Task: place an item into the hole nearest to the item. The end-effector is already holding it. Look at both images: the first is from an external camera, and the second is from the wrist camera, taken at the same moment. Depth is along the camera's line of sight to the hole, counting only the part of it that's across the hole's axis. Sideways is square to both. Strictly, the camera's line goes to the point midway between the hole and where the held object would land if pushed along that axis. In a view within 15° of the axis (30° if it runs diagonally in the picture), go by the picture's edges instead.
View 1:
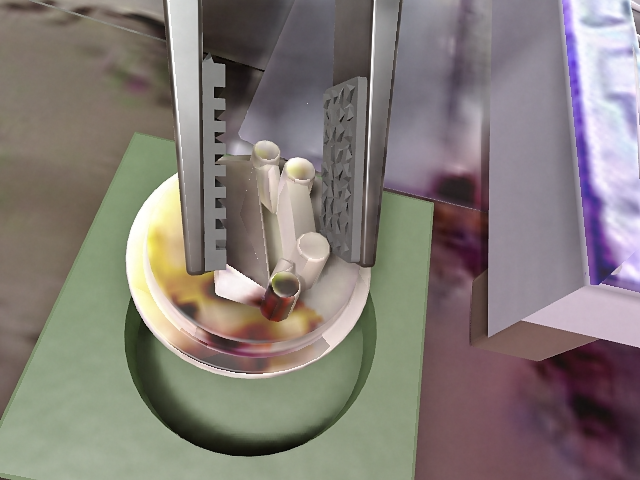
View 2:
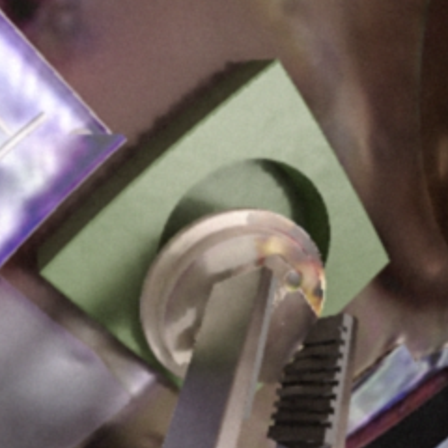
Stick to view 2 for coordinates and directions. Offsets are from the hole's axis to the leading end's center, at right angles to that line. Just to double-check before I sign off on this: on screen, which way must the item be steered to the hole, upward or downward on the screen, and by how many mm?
Upward, 16 mm
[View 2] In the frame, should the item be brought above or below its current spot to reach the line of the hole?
Above
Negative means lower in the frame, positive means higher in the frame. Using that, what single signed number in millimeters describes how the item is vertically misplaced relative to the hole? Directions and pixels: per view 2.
-16 mm
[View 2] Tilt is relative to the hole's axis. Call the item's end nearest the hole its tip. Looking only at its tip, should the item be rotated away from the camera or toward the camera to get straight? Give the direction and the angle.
Toward the camera, 5°
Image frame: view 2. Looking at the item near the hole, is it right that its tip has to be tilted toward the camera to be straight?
Yes
